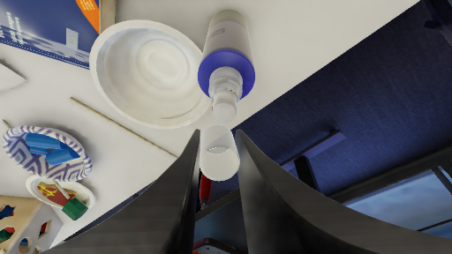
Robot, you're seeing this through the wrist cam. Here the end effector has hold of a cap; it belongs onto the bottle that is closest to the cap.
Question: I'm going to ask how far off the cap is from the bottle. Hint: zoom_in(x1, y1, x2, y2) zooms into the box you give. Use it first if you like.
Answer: zoom_in(160, 60, 280, 180)
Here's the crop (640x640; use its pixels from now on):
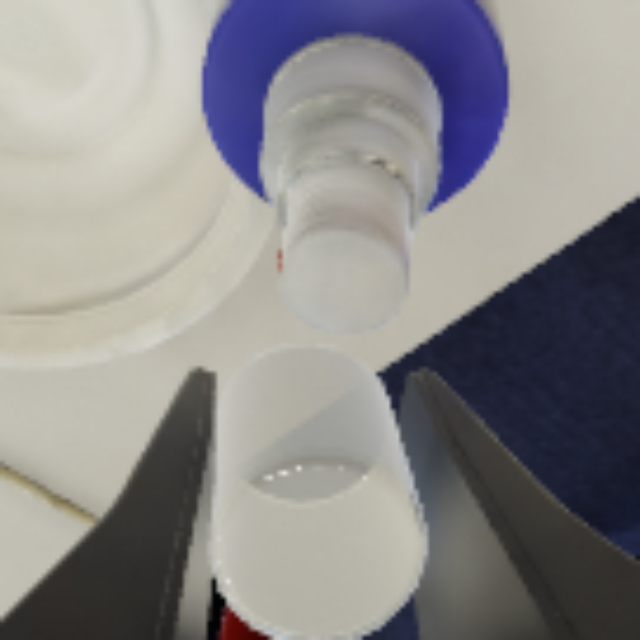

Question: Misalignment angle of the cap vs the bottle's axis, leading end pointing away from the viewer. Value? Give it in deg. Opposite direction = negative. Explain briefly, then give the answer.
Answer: If it were straight, the cap would be seen about 44° from end-on
It's seen about 22° from end-on
Its tail end leans 44 - 22 = 22° toward the viewer, so its leading end points away from the viewer
=> 22

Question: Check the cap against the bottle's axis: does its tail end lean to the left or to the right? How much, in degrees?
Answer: right, 5°

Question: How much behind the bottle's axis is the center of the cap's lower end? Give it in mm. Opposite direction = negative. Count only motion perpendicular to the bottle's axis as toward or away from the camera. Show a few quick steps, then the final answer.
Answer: Leading end at (304, 425), bottle at (344, 287)
Gap along the axis ≈ 18.1 mm
Pushed straight on, it lands at (310, 334)
Its miss has a component of 49.3 px away from the viewer
Scale that way ≈ 5.85 px/mm
Offset = 49.3 / 5.85 = 8.4 mm
=> 8.4
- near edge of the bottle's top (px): (347, 232)
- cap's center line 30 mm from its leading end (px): (317, 537)
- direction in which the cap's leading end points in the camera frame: [-0.08, -0.32, 0.94]
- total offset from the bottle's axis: 9.4 mm
